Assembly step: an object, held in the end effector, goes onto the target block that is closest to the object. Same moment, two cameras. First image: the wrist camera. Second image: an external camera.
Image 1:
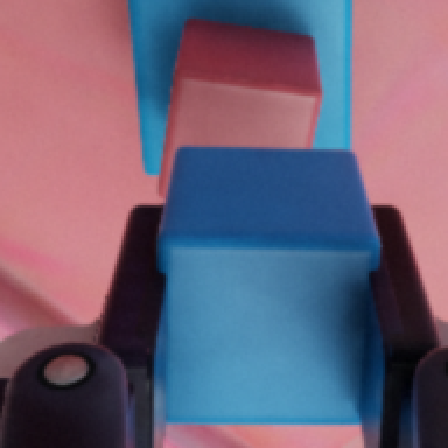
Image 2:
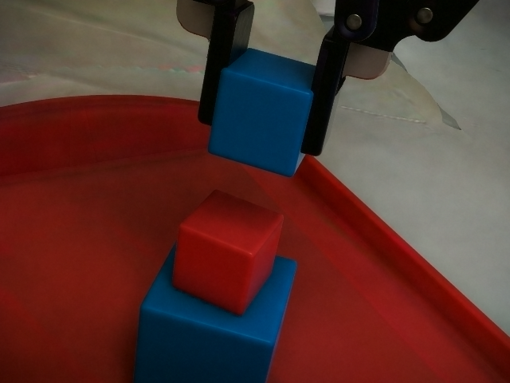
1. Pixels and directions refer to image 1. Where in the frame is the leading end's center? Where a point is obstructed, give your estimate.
(263, 226)
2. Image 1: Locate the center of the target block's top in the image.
(238, 147)
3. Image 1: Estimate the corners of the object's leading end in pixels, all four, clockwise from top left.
(175, 142), (356, 146), (345, 304), (173, 302)
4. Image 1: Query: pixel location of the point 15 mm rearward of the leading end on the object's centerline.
(264, 277)
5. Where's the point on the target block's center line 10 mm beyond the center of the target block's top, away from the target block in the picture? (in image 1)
(237, 174)
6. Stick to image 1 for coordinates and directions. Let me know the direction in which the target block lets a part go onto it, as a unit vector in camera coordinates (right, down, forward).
[-0.04, -0.36, 0.93]
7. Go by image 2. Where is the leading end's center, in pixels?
(260, 150)
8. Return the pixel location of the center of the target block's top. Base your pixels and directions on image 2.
(233, 218)
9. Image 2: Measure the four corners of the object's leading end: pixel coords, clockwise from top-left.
(232, 124), (310, 147), (291, 180), (205, 154)
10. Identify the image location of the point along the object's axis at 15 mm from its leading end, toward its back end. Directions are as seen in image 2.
(269, 109)
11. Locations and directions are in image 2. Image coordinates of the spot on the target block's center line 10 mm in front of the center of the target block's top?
(237, 195)
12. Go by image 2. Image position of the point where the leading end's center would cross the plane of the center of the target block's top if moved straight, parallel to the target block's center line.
(247, 219)
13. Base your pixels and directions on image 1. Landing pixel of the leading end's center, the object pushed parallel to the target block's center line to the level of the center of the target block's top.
(262, 139)
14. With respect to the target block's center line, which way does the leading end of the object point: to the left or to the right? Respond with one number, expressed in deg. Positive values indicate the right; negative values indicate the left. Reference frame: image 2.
-1.3
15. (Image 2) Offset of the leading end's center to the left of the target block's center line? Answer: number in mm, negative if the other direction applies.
-4.9
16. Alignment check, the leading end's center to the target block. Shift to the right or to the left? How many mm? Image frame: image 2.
4.9 mm left
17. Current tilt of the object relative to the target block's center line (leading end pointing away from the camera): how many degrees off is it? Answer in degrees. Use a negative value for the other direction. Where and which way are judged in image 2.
-5.3
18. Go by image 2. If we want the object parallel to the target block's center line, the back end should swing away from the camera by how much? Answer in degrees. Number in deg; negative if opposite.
-5.3
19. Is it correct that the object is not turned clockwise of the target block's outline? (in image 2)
Yes
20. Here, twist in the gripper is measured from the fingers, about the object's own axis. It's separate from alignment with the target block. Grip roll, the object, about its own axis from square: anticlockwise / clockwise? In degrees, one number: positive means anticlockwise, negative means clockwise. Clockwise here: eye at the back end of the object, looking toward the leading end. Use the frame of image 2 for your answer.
-0.5
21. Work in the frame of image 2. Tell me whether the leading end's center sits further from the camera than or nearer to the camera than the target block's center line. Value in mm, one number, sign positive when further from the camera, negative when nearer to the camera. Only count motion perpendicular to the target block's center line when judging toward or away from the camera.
1.0
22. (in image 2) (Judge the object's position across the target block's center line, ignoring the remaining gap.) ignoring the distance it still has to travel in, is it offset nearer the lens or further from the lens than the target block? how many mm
further from the lens, 1.0 mm
